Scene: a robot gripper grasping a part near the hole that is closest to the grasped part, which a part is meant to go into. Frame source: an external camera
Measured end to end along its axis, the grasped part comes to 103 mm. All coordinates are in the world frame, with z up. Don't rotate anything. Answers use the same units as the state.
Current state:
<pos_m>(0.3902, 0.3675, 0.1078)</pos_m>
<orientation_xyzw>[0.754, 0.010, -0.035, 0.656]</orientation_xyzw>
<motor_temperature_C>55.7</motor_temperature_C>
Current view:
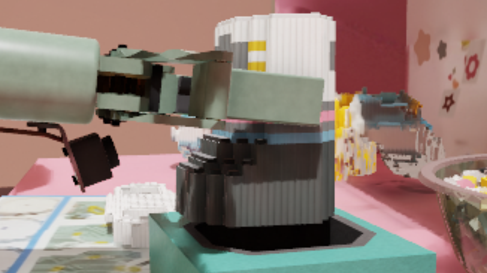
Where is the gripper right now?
(0.3902, 0.3675, 0.1078)
